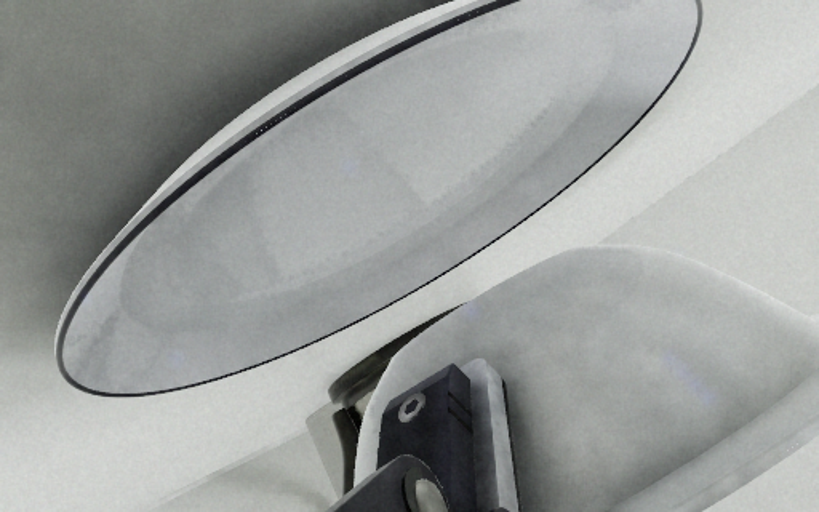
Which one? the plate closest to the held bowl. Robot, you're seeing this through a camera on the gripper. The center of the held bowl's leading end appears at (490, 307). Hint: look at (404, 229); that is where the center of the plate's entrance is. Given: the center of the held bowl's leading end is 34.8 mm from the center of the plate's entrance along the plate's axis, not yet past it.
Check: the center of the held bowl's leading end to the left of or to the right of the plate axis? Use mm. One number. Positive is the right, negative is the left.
9.4
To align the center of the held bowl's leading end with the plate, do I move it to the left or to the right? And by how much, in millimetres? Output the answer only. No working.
Left, 9.4 mm
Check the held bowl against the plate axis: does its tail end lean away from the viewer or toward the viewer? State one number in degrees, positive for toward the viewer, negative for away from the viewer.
1
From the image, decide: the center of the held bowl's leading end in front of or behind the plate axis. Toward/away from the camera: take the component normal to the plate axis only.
In front
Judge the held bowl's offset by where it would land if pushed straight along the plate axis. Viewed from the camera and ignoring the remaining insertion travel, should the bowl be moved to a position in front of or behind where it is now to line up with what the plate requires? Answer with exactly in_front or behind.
behind
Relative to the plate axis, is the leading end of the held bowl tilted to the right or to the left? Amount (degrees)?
Right, 1°
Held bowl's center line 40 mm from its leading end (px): (573, 445)
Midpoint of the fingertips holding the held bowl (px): (482, 422)
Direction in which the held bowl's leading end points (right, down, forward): [-0.49, -0.84, 0.24]
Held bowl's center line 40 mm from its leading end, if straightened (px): (574, 444)
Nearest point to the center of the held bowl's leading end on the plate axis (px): (464, 330)
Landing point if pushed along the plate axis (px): (424, 199)
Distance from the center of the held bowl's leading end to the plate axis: 18.8 mm
